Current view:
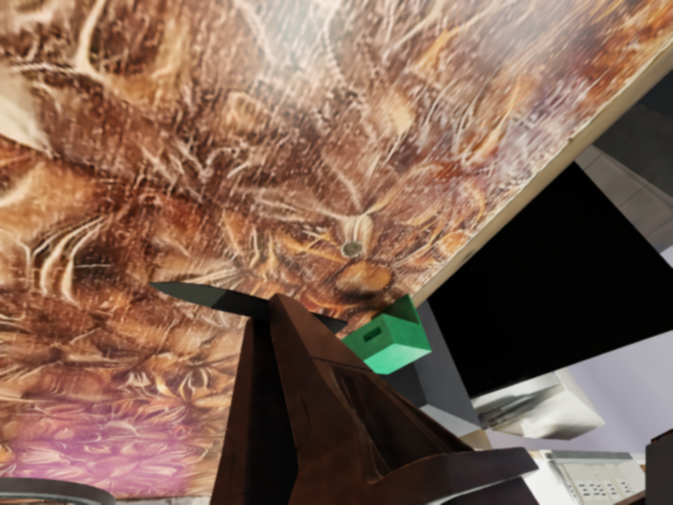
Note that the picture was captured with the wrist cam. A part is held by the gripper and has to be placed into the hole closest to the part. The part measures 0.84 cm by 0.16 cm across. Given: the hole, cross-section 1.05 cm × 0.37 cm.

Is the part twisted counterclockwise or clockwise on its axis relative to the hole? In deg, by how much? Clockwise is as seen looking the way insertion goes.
8° counterclockwise
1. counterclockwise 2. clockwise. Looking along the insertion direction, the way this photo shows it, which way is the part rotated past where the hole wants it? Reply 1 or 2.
1
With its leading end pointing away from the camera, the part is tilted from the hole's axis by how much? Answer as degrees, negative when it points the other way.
2
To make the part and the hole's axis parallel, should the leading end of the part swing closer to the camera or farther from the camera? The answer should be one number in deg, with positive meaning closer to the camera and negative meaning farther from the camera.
2
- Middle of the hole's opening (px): [372, 334]
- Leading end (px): [340, 328]
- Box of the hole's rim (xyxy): [362, 325, 382, 342]
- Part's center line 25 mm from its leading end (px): [300, 318]
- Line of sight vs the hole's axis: 35°
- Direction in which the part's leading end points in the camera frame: [0.61, 0.31, 0.73]
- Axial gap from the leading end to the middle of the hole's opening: 25.4 mm
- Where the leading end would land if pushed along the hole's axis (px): [374, 335]
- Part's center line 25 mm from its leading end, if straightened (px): [298, 319]
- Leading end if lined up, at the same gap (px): [338, 327]
